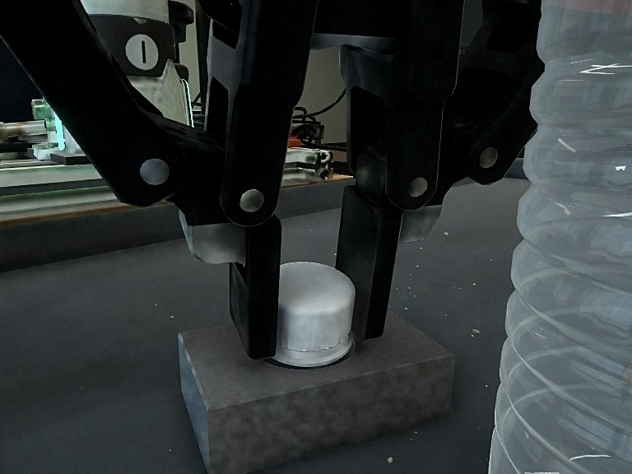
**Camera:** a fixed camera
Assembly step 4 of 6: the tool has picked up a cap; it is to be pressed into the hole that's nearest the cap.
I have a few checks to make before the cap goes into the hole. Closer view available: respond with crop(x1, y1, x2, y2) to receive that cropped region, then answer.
crop(200, 210, 400, 410)
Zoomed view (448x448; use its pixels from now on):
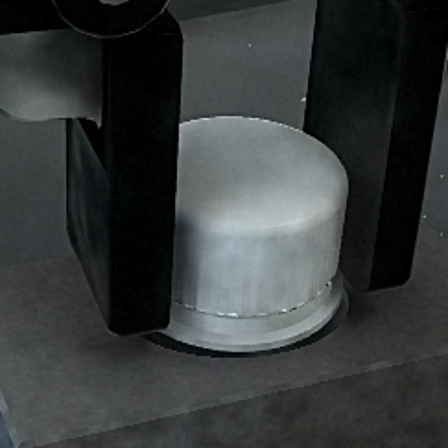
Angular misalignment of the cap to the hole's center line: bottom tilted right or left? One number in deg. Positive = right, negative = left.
-4
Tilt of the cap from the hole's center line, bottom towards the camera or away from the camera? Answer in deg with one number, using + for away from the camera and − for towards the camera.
12
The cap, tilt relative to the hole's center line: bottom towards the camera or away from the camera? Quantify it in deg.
away, 12°
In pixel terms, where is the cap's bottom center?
(231,279)
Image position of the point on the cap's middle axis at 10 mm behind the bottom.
(237,211)
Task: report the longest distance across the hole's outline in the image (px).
231 px
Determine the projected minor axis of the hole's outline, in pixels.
106 px
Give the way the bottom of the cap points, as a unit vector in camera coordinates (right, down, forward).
[-0.08, 0.89, 0.44]
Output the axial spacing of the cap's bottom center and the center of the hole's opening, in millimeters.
3.0 mm
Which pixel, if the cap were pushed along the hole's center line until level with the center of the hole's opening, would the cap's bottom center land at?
(231,302)
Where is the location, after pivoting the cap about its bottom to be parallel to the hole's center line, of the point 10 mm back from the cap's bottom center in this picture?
(231,203)
